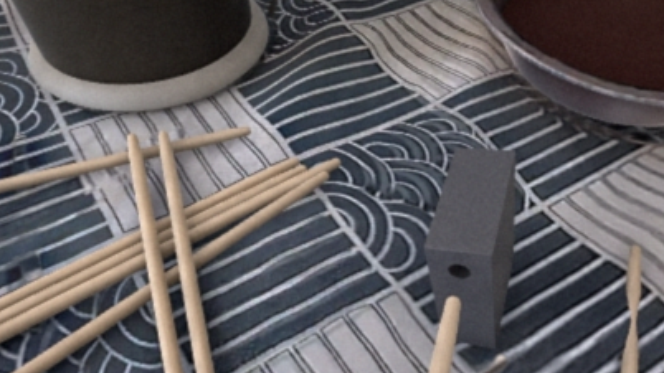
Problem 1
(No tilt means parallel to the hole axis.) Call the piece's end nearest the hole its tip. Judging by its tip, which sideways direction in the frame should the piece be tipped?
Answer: Right

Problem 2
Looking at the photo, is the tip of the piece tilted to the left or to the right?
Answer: To the left.
